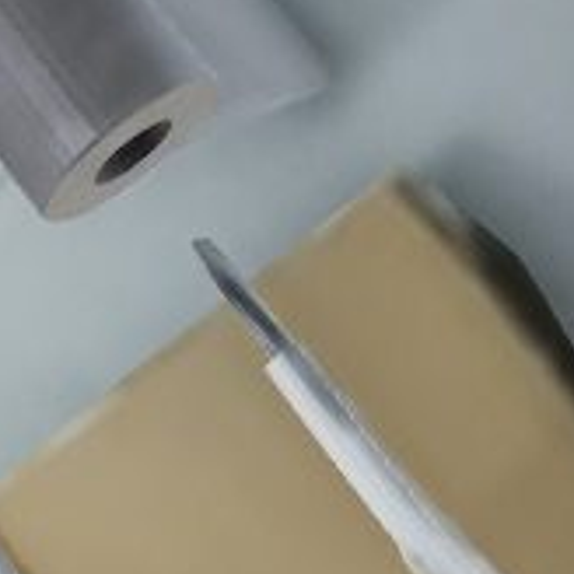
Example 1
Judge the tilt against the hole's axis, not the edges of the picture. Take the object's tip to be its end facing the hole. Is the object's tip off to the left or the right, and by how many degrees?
The right, 2.4°
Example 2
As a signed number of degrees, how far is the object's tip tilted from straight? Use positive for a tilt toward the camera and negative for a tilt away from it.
-6.9°
